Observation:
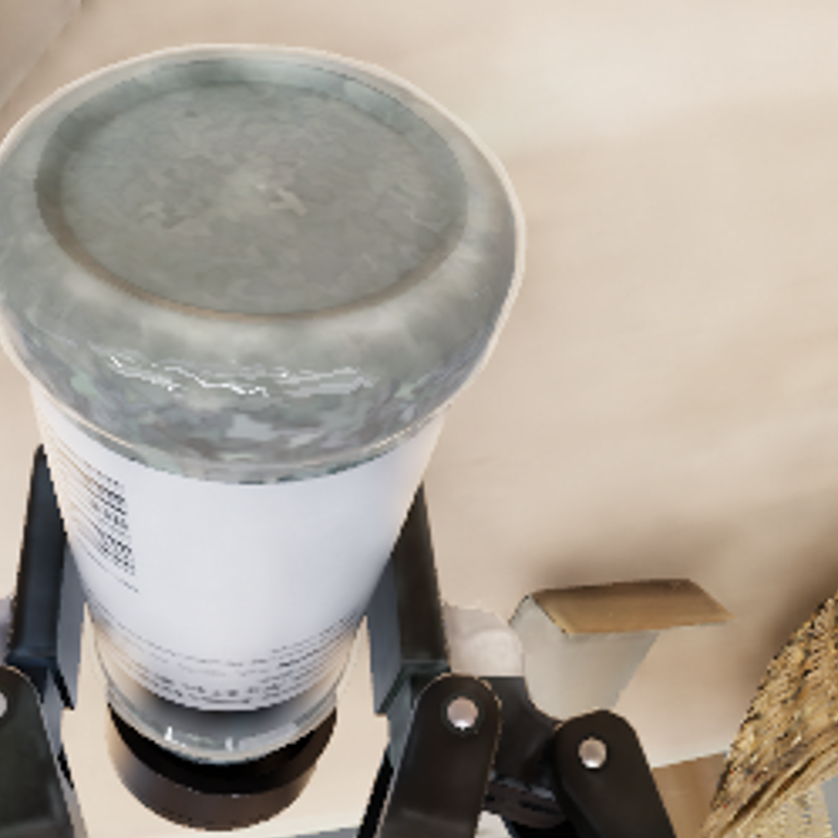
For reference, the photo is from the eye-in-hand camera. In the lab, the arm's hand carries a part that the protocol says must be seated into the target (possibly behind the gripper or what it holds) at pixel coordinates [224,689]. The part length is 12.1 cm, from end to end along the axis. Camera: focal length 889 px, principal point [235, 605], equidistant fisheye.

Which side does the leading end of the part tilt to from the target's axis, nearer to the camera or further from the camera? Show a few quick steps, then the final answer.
Leading end at [220, 665]
50 mm back along its center line: [228, 550]
If it were straight, that would be at [264, 491]
The difference has a component of 58.5 px nearer to the camera
At about 4.6 px/mm, that's 58.5 / 4.6 = 12.7 mm
Its back end leans asin(12.7 / 50) = 15° that way, so its leading end points further from the camera
Final answer: Further
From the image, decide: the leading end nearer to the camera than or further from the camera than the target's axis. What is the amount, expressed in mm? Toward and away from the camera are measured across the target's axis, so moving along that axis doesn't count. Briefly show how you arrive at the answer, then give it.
Leading end at [220, 665], target at [224, 689]
Gap along the axis ≈ 9.0 mm
Pushed straight in, it lands at [214, 689]
Its miss has a component of 2.0 px nearer to the camera
Scale that way ≈ 3.95 px/mm
Offset = 2.0 / 3.95 = 0.5 mm
Final answer: Nearer, 0.5 mm
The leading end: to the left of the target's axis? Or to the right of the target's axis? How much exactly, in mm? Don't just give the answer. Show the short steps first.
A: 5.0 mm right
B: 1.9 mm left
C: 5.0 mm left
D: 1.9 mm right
Leading end at [220, 665], target at [224, 689]
Gap along the axis ≈ 9.0 mm
Pushed straight in, it lands at [214, 689]
Its miss has a component of 8.9 px to the left
Scale that way ≈ 4.74 px/mm
Offset = 8.9 / 4.74 = 1.9 mm
Final answer: B
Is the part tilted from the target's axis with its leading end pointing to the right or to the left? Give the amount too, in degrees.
Right, 3°
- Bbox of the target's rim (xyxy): [124, 609, 319, 779]
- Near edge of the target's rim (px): [201, 776]
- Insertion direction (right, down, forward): [-0.15, 0.61, 0.78]
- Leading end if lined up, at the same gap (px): [230, 666]
